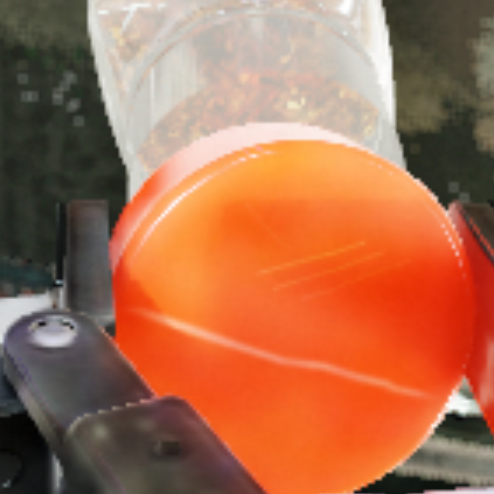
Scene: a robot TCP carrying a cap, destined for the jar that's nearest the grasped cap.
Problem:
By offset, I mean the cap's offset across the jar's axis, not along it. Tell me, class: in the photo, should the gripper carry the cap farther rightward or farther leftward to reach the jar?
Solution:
It should carry it farther rightward.

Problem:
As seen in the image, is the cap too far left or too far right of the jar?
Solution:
Too far left

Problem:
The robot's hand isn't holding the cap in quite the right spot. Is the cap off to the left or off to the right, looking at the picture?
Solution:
It's off to the left.

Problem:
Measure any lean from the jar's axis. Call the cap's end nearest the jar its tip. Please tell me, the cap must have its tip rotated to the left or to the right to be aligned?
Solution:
To the right.

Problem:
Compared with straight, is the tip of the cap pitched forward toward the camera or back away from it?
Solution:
The tip is pitched back away from the camera.

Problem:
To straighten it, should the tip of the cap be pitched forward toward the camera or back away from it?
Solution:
The tip should be pitched forward toward the camera.
